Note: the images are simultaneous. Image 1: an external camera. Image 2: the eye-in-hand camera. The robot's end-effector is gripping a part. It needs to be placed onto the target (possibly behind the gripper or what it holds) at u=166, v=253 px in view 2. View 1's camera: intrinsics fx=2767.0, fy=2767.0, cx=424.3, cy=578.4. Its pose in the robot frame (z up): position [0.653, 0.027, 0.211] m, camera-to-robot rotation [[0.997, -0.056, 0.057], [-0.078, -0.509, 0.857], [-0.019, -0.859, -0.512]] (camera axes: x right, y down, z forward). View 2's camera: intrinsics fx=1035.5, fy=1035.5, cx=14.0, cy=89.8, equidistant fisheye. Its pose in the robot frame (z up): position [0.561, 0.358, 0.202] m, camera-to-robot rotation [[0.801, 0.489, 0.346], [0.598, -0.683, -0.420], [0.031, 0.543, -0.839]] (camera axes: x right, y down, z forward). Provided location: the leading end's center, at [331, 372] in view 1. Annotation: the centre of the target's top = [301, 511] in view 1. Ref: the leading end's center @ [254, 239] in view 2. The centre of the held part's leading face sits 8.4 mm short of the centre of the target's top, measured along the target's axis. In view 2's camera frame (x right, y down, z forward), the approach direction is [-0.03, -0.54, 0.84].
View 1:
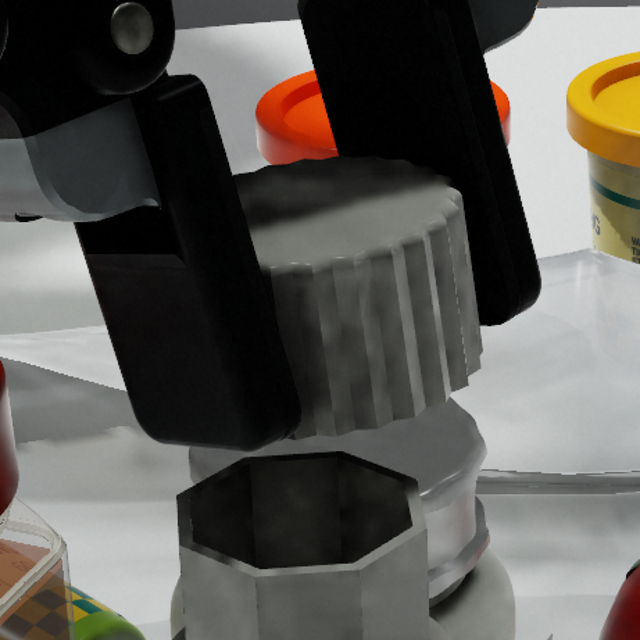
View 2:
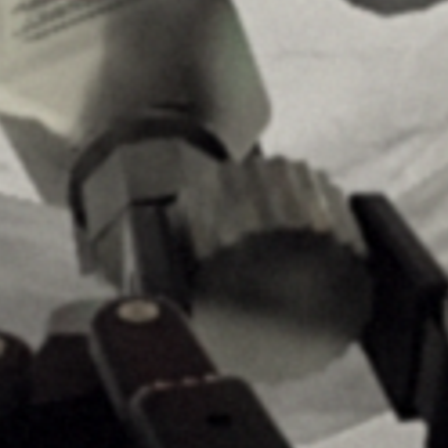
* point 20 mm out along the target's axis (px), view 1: [292, 338]
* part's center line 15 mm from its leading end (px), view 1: [312, 242]
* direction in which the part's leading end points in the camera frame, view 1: [0.12, 0.87, 0.47]
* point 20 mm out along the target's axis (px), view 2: [184, 335]
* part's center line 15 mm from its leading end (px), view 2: [271, 296]
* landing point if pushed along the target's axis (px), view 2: [244, 207]
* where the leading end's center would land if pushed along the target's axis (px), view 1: [334, 440]
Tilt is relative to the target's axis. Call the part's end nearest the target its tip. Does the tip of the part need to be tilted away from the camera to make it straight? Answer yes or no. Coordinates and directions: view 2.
no
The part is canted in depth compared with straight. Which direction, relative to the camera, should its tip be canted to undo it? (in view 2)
Toward the camera
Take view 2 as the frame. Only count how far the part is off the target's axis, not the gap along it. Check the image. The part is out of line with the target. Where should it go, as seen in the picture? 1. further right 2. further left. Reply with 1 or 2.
2
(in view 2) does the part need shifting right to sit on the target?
no
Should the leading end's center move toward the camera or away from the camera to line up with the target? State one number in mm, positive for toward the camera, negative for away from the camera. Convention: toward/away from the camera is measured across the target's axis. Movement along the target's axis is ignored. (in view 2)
-6
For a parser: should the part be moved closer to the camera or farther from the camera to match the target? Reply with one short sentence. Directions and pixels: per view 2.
It should be moved farther from the camera.
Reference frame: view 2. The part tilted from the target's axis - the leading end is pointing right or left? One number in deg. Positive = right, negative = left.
1.0
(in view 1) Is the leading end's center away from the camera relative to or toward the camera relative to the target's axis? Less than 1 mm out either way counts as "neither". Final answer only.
away
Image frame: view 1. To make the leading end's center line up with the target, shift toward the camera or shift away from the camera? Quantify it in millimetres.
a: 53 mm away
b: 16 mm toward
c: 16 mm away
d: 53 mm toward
b
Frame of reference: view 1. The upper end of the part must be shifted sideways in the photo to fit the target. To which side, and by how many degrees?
Right, 5.6°
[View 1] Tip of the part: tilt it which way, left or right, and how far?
5.6° to the left
